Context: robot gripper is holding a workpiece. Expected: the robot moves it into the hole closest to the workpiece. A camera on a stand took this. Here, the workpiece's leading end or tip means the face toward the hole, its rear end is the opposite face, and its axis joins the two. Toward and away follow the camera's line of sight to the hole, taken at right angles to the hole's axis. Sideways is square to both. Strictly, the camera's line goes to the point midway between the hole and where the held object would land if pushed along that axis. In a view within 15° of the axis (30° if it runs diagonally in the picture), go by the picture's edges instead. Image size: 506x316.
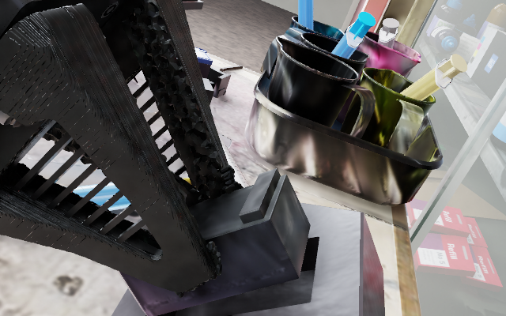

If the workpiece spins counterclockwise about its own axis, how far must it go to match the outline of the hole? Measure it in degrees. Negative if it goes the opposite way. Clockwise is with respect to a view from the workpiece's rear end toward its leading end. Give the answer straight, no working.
-1
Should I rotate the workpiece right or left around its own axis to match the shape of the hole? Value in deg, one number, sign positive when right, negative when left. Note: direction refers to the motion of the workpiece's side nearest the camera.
-1
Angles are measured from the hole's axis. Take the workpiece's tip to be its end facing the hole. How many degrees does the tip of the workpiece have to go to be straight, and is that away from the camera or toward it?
7°, away from the camera
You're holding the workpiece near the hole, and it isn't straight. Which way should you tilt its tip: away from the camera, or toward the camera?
away
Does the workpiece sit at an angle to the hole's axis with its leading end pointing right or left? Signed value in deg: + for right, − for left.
1
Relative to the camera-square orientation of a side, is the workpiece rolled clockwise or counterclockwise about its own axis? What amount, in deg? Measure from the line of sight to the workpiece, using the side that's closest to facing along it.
Clockwise, 33 degrees
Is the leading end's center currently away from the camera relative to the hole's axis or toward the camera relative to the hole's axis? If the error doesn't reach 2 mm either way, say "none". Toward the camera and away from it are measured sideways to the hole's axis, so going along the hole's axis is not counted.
none
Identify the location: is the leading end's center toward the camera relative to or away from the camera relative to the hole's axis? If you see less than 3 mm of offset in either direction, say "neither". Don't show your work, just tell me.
neither
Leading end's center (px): [224, 272]
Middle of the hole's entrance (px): [229, 281]
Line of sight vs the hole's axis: 55 degrees
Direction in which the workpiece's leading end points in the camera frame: [0.42, 0.86, 0.29]
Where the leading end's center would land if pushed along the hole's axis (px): [229, 281]
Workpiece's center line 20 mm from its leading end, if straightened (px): [198, 222]
